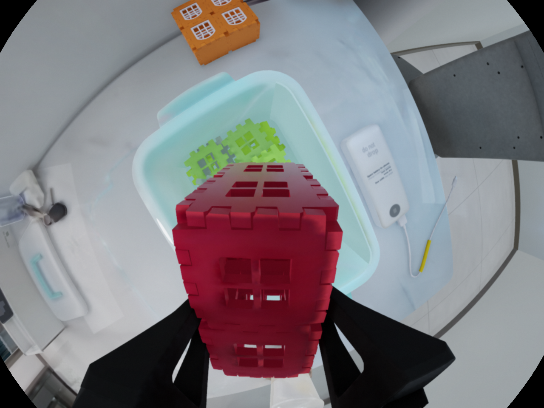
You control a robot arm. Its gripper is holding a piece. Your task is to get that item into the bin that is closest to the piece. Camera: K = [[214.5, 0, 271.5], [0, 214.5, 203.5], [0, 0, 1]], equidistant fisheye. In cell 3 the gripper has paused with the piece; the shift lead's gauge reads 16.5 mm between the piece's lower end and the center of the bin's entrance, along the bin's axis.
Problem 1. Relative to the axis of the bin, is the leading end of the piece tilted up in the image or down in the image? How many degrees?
9.6 deg up
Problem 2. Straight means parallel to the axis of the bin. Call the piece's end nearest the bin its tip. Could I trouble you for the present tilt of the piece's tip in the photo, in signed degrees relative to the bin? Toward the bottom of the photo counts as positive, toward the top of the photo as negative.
-9.6°
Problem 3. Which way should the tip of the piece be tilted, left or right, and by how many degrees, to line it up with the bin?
Left, 5.1 degrees
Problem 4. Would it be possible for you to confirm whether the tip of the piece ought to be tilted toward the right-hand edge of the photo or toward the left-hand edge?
It ought to be tilted toward the left-hand edge.
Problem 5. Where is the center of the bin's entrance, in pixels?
(263, 220)
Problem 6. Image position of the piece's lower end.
(266, 225)
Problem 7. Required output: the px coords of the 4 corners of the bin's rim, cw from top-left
(131, 161), (279, 70), (378, 266), (252, 335)
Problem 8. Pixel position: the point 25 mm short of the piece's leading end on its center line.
(264, 240)
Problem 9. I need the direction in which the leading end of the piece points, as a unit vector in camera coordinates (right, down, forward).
[0.01, -0.33, 0.94]
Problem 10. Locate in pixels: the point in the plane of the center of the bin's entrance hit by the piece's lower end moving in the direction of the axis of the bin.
(265, 220)
